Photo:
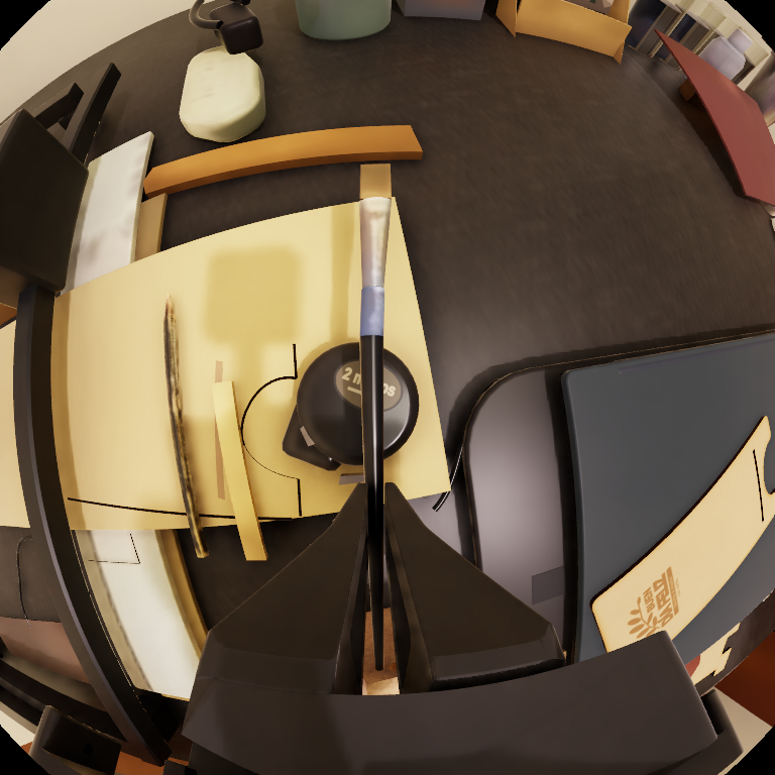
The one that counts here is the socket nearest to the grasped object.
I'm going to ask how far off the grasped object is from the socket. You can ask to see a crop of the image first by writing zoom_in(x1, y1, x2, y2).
zoom_in(310, 590, 420, 700)
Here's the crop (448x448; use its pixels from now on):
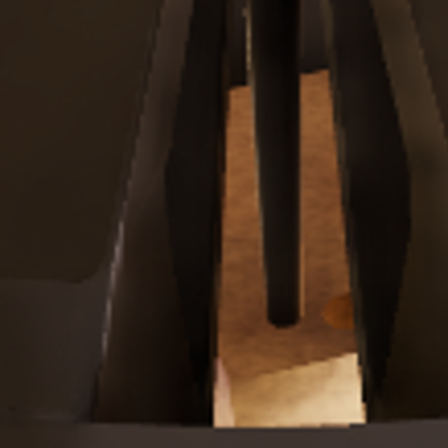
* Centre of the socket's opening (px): (353, 310)
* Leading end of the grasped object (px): (284, 316)
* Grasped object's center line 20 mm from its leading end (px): (280, 169)
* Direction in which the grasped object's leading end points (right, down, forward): [0.01, 1.00, -0.03]
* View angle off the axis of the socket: 49°
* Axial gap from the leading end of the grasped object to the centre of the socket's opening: 2.1 mm
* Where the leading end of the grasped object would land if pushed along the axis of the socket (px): (286, 331)
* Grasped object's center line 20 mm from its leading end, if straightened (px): (264, 163)
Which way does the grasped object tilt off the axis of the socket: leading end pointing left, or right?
Left
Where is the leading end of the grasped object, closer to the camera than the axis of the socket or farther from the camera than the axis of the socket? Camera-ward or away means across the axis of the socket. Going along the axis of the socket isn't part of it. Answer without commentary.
Closer
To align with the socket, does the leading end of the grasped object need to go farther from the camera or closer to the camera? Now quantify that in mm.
2.3 mm farther
